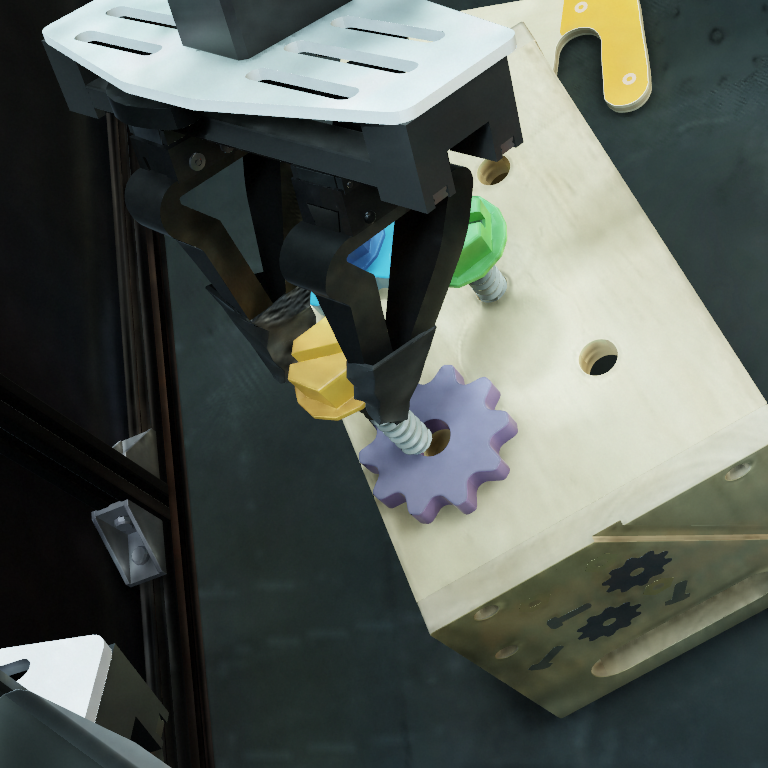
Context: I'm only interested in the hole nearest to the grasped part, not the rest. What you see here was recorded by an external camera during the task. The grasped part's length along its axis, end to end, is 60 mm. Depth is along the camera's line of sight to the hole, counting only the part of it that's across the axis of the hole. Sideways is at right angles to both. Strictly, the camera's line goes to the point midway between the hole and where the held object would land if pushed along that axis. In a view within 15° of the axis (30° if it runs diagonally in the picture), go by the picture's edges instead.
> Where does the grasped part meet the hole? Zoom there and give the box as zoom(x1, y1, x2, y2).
zoom(350, 400, 450, 500)
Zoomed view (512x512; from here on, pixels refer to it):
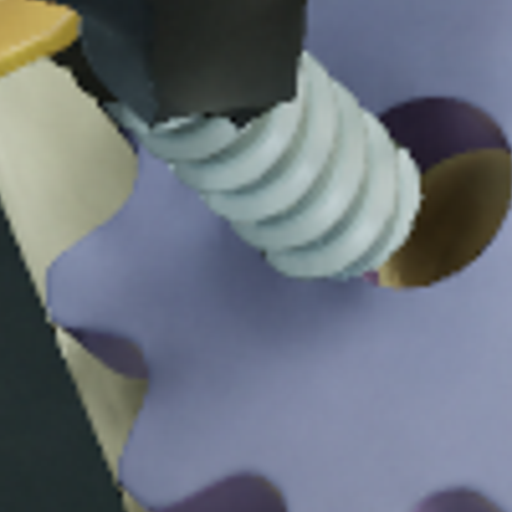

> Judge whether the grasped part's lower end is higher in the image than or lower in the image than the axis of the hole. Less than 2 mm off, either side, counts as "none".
lower

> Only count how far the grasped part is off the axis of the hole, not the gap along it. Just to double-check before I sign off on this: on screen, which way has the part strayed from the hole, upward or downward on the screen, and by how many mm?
Downward, 3.9 mm

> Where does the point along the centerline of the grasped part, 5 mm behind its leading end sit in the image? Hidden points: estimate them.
x=311, y=173

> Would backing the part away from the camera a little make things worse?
Yes

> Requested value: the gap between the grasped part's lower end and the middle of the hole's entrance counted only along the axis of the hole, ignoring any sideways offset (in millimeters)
2.0

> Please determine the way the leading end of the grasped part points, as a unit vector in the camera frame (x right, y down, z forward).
[0.49, 0.49, 0.72]

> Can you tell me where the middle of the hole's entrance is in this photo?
x=418, y=192

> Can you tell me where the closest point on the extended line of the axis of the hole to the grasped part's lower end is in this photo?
x=405, y=180

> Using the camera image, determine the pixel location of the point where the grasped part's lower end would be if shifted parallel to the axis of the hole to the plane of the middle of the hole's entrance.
x=360, y=220

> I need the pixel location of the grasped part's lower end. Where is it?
x=348, y=208

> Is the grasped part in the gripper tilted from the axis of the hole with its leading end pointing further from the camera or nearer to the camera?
nearer

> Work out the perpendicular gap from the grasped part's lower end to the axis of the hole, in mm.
4.2
